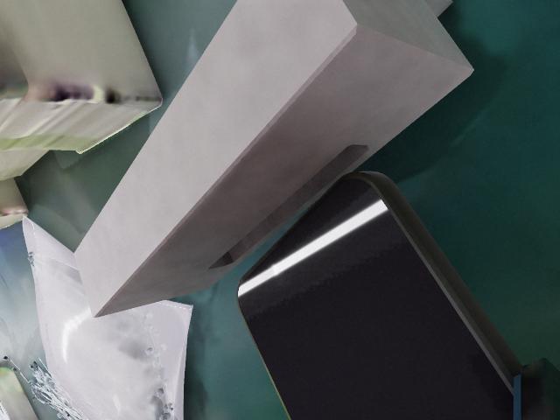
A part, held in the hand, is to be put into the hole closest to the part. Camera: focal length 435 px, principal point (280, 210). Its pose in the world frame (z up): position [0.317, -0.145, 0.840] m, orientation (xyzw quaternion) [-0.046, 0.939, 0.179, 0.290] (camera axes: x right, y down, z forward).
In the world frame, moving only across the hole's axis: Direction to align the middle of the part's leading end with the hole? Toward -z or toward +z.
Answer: +z

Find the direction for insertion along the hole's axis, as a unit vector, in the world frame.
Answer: [0.67, -0.70, -0.27]

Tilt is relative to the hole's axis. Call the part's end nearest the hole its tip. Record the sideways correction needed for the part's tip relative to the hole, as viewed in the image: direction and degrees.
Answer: Right, 3°

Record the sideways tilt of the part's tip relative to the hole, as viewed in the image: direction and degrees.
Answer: Left, 3°

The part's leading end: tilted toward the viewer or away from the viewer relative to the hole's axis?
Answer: Away

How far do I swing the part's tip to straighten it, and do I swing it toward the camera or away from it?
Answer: 4°, toward the camera

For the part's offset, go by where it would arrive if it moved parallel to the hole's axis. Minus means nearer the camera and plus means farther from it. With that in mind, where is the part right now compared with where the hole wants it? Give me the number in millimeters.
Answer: +2 mm

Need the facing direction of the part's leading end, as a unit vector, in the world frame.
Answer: [0.72, -0.63, -0.29]

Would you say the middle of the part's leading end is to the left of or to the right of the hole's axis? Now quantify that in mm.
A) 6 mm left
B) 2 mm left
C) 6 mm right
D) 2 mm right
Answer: D

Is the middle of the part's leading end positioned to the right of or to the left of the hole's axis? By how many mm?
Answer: Right, 2 mm

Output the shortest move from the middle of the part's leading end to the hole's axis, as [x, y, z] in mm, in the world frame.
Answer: [0.8, -0.3, 2.6]

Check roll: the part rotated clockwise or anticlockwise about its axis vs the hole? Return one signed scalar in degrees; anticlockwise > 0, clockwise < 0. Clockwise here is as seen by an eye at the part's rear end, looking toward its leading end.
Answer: 1
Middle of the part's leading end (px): (292, 232)
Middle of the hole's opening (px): (278, 216)
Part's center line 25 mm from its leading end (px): (328, 297)
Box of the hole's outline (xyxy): [206, 144, 374, 269]
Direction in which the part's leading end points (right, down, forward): [-0.45, -0.81, 0.37]
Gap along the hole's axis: 7 mm
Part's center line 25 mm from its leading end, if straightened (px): (325, 299)
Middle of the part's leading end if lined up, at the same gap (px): (286, 233)
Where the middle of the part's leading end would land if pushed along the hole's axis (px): (284, 215)
